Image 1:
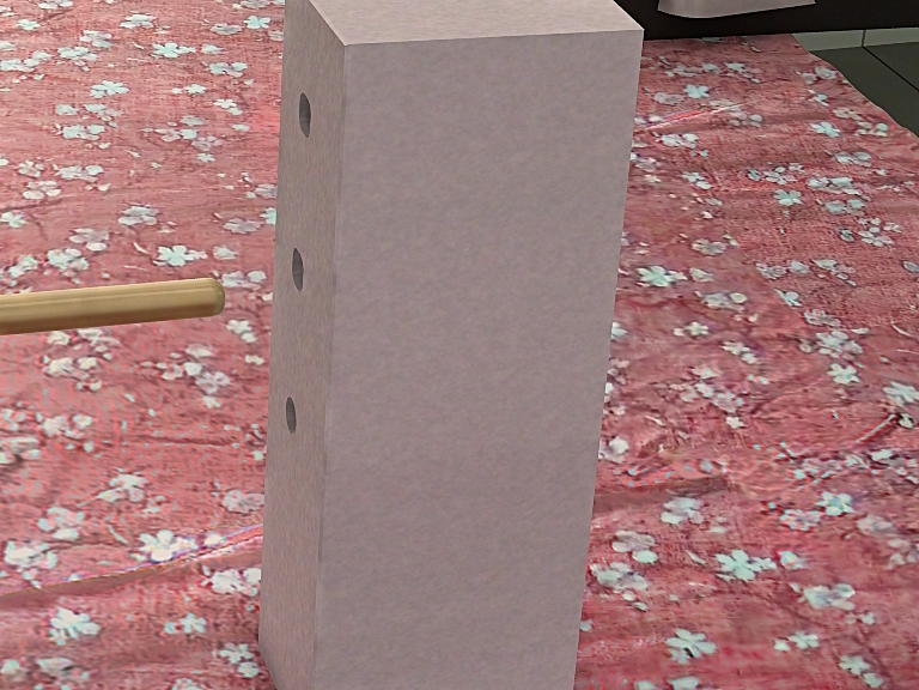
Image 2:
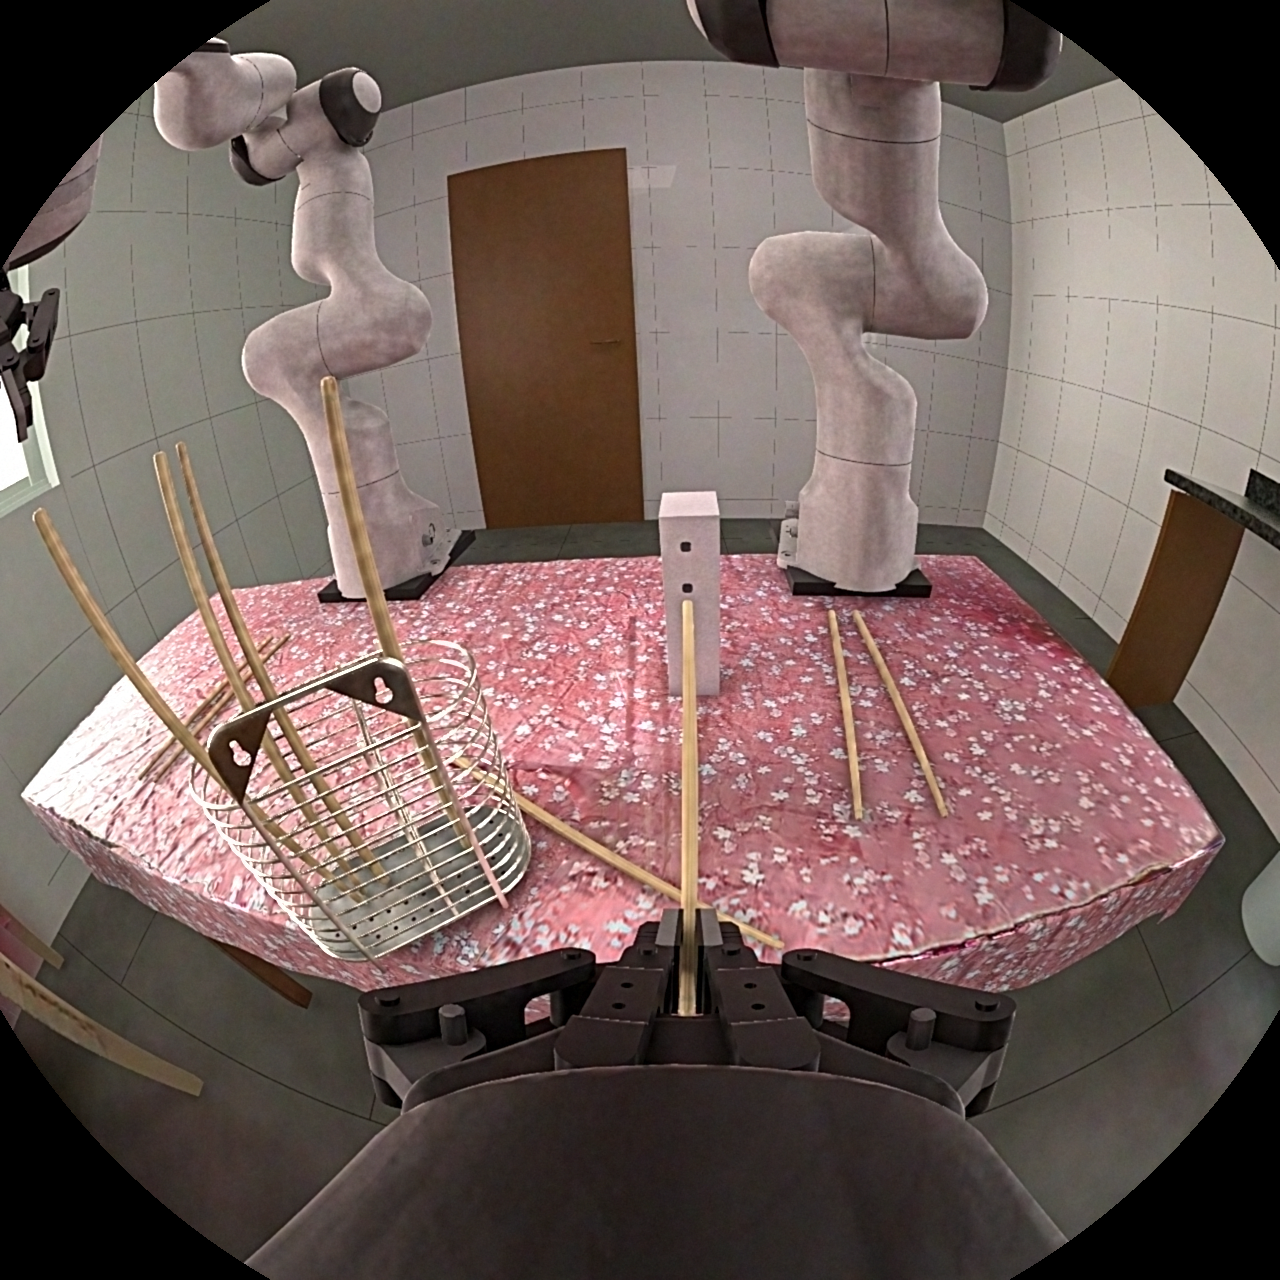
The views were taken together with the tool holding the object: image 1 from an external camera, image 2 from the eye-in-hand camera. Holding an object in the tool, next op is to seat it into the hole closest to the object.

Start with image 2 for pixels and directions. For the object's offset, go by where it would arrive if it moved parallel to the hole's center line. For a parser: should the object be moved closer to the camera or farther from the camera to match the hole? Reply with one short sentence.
It should be moved closer to the camera.
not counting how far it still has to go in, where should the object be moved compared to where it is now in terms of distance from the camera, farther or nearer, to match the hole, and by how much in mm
nearer, 4.3 mm
